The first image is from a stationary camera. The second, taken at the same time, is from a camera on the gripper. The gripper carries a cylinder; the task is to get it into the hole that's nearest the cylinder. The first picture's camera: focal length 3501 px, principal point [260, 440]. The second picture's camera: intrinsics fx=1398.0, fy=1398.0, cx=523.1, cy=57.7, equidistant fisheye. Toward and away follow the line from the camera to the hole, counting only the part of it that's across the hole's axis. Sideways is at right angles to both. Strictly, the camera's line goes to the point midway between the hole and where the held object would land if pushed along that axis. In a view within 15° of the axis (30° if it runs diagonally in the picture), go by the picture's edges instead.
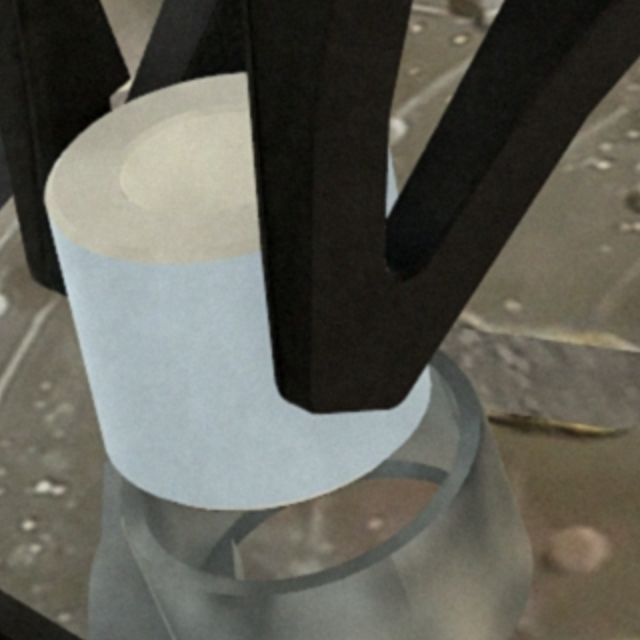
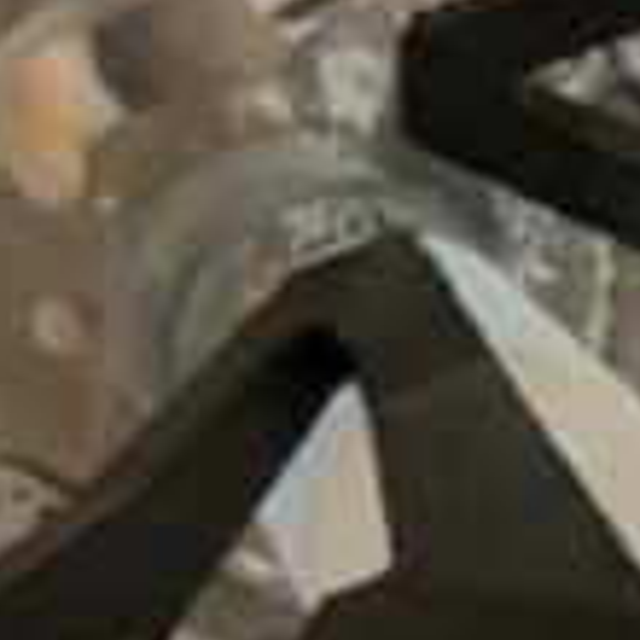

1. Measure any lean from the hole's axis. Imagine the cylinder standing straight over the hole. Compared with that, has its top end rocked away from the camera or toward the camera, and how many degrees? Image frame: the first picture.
Away from the camera, 6 degrees.
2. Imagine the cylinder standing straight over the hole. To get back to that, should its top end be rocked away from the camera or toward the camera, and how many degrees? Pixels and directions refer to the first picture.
Toward the camera, 6 degrees.
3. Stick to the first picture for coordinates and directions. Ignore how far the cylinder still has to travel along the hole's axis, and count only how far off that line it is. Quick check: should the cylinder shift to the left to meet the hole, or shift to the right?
It should shift to the right.
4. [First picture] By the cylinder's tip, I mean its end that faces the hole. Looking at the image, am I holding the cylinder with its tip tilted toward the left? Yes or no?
Yes
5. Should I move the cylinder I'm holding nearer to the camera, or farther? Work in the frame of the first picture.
I should move it nearer.
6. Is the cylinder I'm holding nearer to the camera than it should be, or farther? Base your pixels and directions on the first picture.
It's farther than it should be.
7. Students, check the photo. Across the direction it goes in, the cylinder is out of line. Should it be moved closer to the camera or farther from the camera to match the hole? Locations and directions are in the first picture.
Closer
